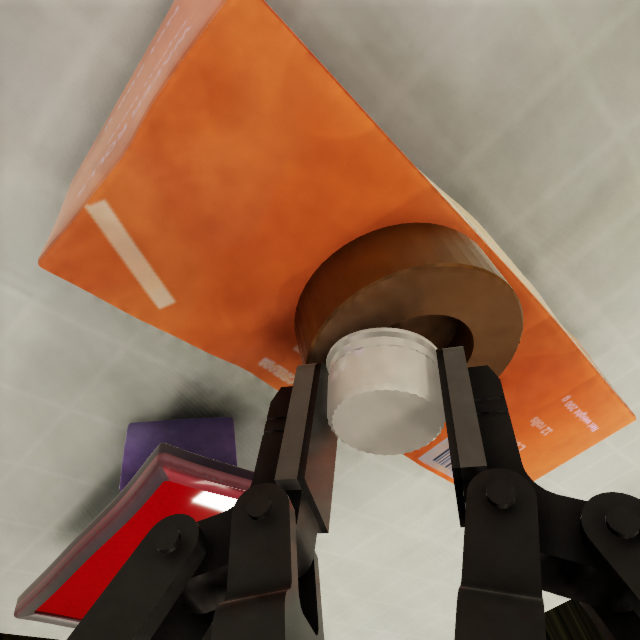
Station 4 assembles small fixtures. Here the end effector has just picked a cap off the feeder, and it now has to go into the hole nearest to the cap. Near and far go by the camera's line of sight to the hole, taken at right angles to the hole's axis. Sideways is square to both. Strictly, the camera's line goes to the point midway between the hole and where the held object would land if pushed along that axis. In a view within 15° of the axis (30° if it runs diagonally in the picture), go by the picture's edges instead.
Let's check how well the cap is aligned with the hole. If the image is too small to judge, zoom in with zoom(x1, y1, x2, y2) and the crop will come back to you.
zoom(210, 180, 510, 480)
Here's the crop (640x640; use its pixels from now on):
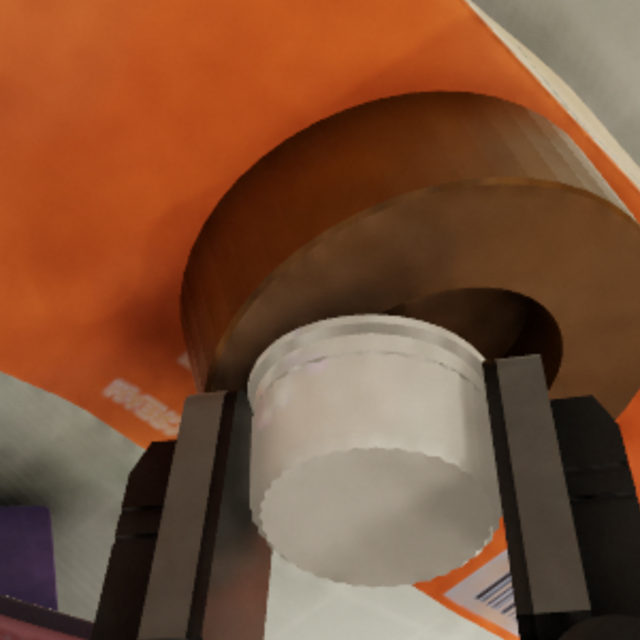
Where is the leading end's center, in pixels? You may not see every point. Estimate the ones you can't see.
[370, 400]
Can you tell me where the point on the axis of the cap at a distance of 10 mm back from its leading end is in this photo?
[371, 460]
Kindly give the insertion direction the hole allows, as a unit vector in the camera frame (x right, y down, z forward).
[-0.19, -0.64, 0.75]
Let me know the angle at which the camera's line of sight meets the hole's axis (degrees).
49
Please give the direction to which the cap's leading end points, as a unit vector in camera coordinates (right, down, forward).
[0.08, -0.65, 0.75]
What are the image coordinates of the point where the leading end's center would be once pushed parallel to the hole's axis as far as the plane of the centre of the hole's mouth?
[360, 374]
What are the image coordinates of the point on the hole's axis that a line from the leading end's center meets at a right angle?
[453, 406]
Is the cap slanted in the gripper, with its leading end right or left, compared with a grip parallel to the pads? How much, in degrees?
0°
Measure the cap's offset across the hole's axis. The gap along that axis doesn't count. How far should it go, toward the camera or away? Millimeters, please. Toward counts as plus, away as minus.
-7 mm
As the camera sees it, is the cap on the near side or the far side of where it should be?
the near side
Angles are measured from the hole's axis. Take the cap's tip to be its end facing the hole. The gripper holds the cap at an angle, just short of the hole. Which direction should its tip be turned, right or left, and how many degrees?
Left, 15 degrees
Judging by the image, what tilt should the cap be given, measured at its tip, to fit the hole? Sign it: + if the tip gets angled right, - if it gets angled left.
-15°
